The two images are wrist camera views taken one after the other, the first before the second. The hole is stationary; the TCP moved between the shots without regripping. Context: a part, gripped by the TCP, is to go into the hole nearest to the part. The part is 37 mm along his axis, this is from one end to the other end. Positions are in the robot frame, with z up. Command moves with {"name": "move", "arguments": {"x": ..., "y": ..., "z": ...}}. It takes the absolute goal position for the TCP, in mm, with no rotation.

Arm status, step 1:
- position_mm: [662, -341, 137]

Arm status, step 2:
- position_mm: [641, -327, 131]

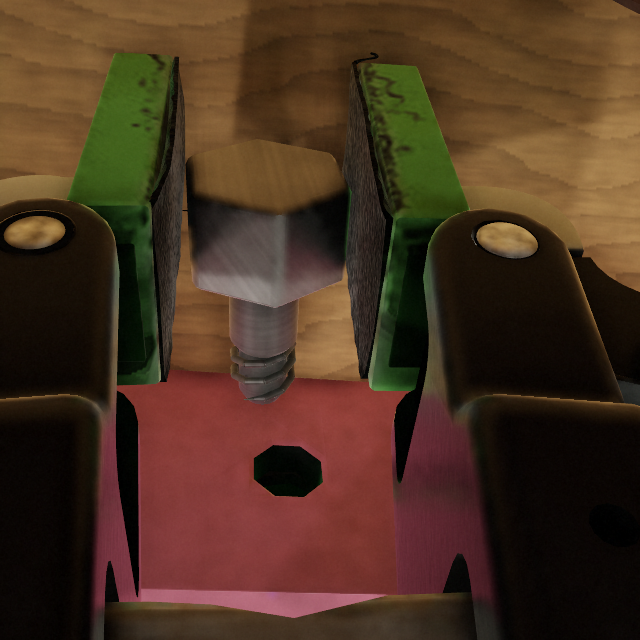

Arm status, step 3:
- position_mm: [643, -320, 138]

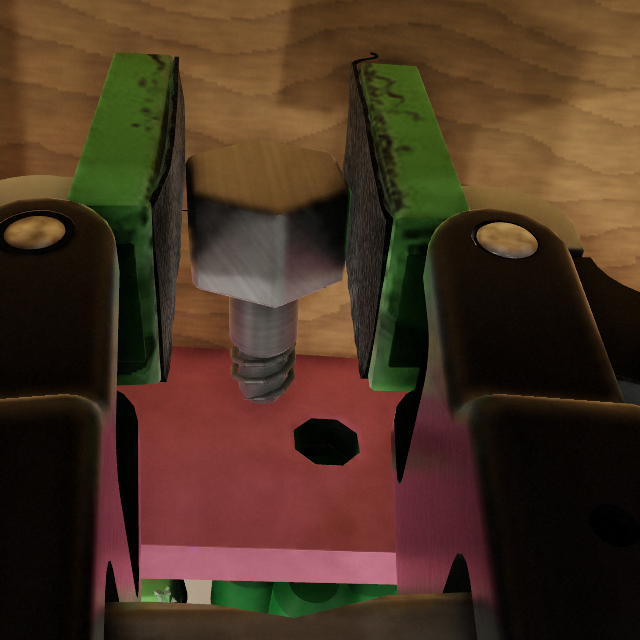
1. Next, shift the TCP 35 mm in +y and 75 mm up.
{"name": "move", "arguments": {"x": 643, "y": -285, "z": 213}}
